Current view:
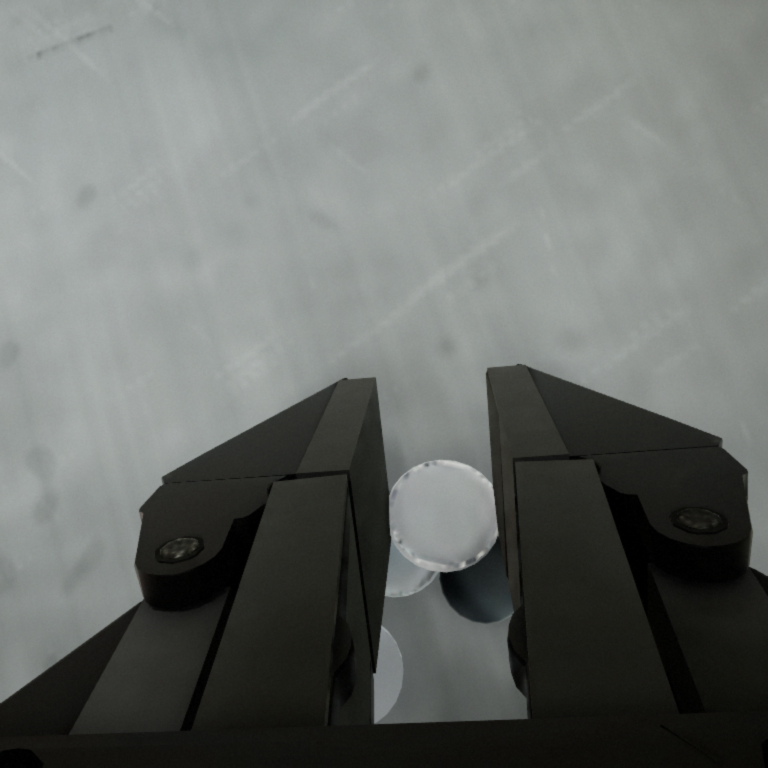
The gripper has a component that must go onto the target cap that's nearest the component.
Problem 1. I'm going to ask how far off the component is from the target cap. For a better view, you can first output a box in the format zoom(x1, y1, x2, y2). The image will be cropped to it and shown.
zoom(230, 270, 610, 650)
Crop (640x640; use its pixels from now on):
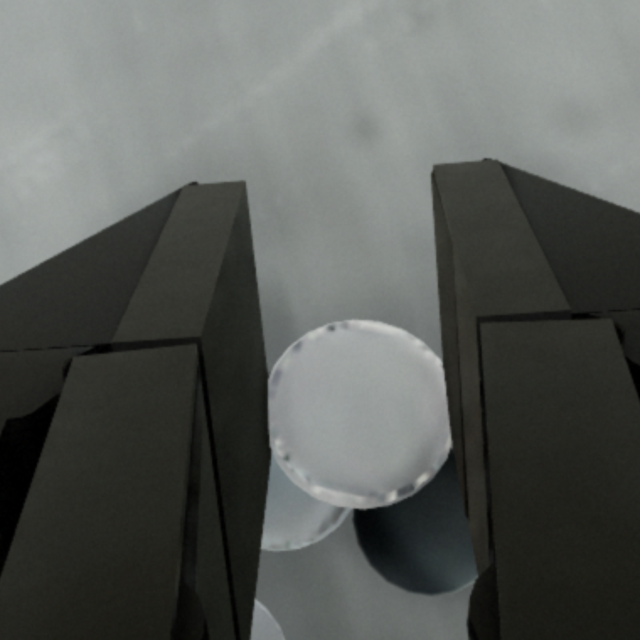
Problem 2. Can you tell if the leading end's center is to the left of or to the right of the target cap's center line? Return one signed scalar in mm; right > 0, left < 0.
9.9
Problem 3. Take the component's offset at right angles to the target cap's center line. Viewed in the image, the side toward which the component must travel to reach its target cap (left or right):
Left
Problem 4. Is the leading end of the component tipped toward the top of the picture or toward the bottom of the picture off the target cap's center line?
down
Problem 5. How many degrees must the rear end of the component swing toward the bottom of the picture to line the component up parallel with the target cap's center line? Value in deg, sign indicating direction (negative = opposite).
23.4
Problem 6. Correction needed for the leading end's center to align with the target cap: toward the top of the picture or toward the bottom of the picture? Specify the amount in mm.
down, 5.3 mm
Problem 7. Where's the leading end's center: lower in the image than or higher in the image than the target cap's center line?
higher
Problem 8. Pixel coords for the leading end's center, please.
(359, 414)
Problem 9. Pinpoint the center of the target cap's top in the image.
(275, 460)
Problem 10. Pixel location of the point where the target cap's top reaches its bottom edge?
(275, 553)
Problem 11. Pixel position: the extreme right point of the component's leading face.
(456, 417)
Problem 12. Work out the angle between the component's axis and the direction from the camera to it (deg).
21.5°
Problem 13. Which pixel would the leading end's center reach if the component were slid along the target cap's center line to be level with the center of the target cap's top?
(365, 411)
